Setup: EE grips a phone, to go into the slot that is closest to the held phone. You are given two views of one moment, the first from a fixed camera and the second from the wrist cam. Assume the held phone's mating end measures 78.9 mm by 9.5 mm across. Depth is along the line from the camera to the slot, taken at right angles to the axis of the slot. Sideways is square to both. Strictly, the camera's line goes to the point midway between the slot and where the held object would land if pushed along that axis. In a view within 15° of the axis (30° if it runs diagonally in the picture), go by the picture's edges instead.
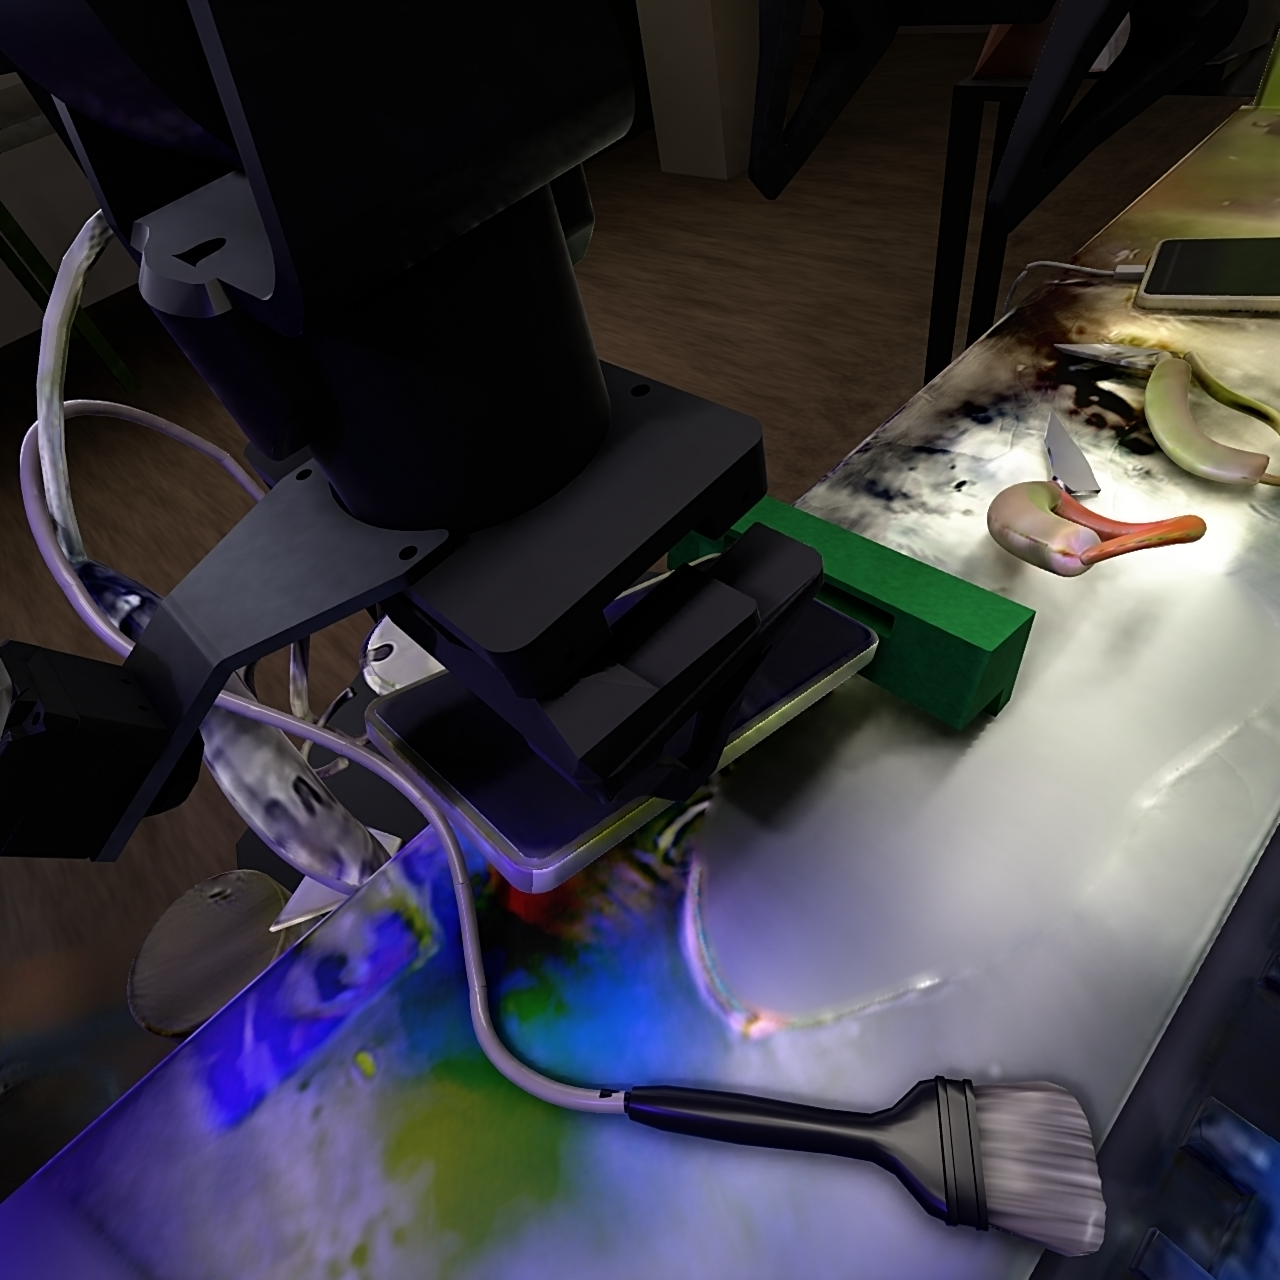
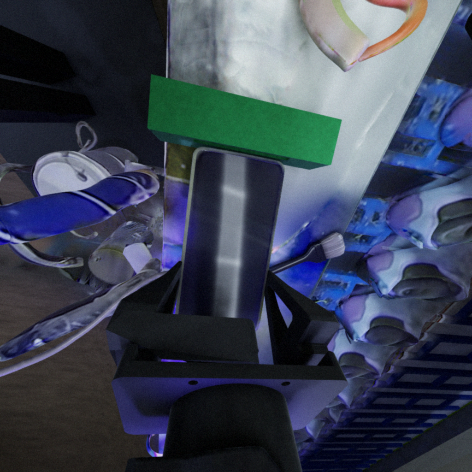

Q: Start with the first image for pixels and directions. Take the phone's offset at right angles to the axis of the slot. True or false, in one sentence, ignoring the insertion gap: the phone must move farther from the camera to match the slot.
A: False, it must not move farther from the camera.

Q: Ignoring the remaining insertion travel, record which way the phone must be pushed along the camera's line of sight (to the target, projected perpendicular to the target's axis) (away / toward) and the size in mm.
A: Toward, 5 mm

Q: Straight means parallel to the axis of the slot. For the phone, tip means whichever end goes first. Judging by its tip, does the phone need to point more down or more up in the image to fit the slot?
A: up

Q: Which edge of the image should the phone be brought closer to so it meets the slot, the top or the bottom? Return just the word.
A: top

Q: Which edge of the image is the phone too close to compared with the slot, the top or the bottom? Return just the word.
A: bottom

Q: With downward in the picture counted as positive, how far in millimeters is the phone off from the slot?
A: +4 mm

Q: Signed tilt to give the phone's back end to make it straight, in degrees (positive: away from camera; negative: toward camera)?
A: +3°

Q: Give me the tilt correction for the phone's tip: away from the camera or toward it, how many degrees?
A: Toward the camera, 3°
